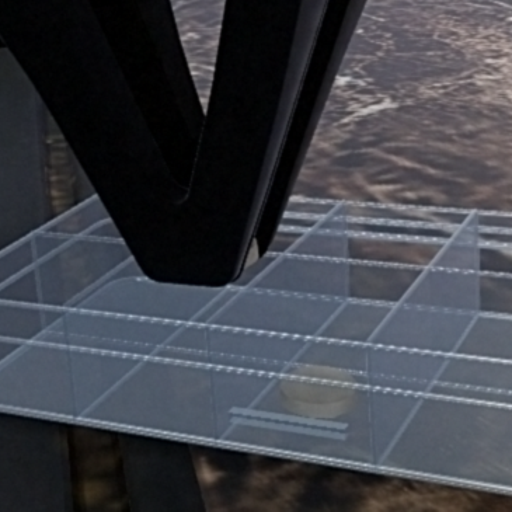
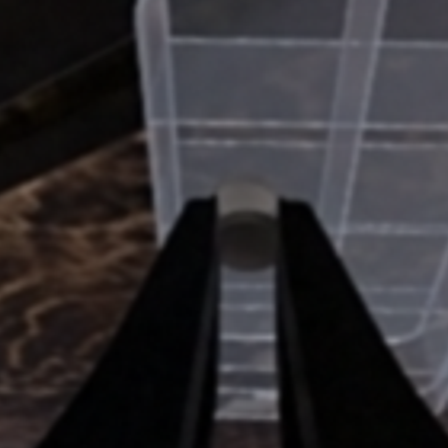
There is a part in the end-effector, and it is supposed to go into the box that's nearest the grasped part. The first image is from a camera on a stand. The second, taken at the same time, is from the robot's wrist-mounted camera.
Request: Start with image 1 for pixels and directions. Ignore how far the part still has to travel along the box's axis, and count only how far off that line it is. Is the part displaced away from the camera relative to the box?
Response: No

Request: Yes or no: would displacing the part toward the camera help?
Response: No

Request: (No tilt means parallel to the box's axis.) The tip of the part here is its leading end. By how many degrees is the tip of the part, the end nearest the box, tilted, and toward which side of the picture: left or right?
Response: 4° to the right

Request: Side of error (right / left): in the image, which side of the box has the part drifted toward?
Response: Right

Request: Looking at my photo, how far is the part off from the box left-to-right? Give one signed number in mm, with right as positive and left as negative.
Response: +7.3 mm
